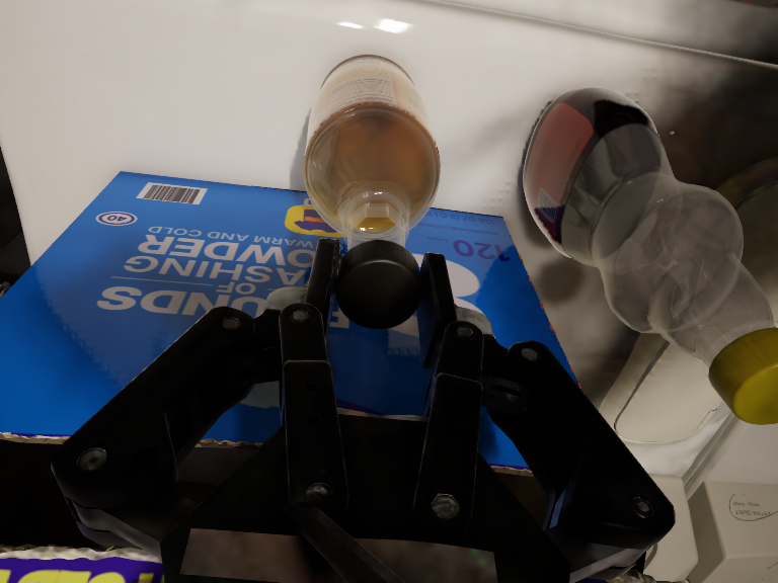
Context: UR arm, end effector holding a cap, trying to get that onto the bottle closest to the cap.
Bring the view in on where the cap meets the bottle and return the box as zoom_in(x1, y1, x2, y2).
zoom_in(300, 200, 450, 350)
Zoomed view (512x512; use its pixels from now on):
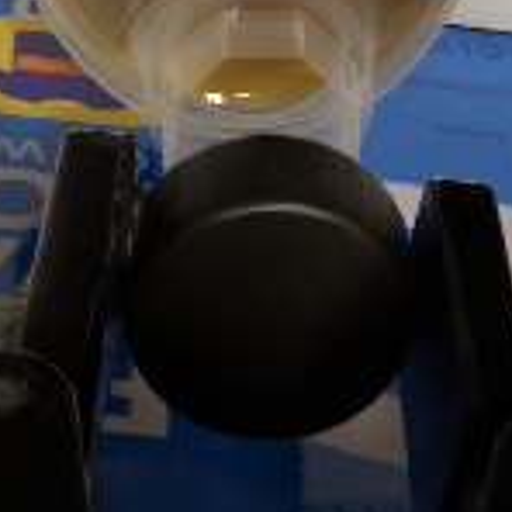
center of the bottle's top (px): x=262, y=136
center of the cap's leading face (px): x=267, y=261
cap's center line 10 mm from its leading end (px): x=270, y=310
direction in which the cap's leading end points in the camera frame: [-0.04, -0.52, 0.85]
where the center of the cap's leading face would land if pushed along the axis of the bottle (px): x=260, y=137
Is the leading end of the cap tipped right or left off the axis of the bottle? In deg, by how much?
0 deg
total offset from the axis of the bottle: 0.2 mm
